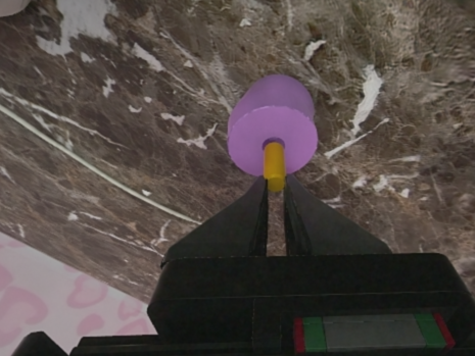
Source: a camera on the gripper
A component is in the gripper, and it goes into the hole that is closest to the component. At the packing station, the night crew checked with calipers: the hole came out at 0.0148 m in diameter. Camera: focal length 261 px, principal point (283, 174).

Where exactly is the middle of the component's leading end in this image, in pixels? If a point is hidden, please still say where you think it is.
(274, 149)

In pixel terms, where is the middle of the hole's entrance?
(273, 146)

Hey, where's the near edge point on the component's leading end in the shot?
(272, 141)

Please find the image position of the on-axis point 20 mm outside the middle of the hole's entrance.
(277, 168)

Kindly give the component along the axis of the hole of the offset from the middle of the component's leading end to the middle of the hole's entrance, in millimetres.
8 mm

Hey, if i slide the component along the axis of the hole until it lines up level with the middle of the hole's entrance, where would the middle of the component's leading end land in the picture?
(272, 141)

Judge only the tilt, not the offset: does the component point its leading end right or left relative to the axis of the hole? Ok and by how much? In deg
Right, 3.9°

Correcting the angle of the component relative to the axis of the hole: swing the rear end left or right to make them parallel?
Right

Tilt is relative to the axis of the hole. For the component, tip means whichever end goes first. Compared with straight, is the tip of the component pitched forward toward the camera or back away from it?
The tip is pitched back away from the camera.

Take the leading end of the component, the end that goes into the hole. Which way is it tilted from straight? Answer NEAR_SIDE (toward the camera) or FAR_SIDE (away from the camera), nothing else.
FAR_SIDE

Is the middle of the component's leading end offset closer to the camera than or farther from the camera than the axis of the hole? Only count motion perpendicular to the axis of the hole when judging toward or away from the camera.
Closer
